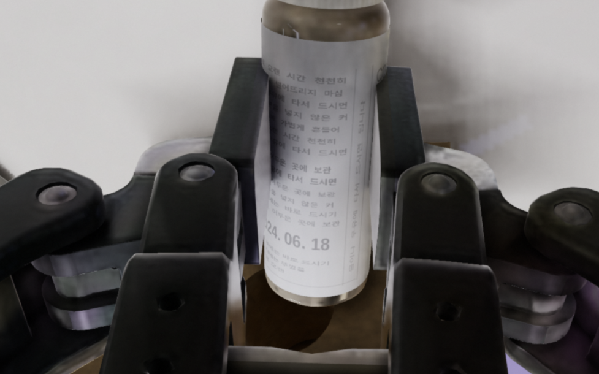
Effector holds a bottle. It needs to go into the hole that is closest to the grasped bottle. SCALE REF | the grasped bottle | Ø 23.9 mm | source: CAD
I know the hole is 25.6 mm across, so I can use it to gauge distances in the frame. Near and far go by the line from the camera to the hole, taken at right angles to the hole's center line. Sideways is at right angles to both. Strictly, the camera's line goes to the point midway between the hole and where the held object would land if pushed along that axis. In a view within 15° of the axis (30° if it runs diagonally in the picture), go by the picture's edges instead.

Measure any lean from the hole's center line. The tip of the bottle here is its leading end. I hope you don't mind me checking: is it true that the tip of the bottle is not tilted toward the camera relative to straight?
No
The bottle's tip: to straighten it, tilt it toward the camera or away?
Away, by 15°.
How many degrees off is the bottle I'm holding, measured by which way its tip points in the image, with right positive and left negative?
-18°
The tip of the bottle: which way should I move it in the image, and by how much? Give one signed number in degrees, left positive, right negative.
-18°
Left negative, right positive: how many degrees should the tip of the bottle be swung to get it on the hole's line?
18°
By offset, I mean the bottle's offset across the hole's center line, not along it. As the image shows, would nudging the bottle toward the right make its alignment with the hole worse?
Yes
